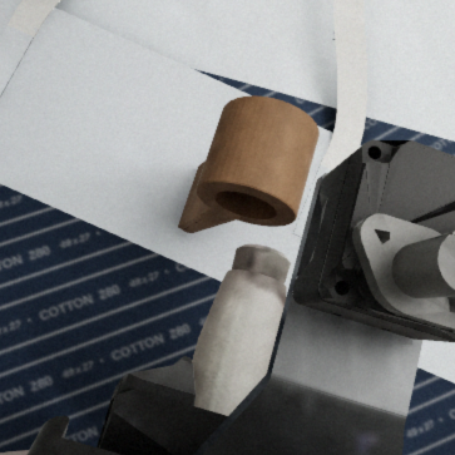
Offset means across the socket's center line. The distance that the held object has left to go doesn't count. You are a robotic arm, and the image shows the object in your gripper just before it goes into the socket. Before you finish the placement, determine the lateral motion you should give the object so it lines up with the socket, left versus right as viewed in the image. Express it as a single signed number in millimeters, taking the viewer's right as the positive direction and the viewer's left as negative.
-13 mm

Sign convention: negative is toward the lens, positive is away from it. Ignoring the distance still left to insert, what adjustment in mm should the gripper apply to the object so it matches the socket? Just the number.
6
